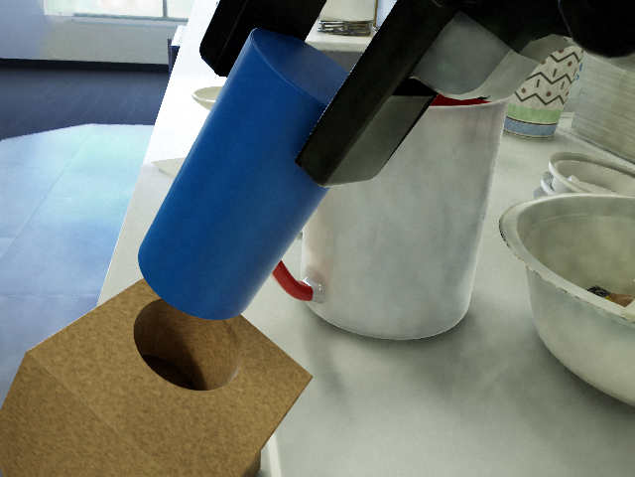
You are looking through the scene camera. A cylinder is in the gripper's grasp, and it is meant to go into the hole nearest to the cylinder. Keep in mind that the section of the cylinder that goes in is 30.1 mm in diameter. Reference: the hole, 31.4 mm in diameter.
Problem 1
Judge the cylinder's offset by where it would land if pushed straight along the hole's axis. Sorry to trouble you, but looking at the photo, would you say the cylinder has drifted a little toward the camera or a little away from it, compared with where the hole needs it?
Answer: toward

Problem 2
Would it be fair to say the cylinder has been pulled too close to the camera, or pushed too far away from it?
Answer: pulled

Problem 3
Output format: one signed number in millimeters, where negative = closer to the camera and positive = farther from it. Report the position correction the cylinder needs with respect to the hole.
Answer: 4

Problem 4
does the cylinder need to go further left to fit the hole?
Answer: no

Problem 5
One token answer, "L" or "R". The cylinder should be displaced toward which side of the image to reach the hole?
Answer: R
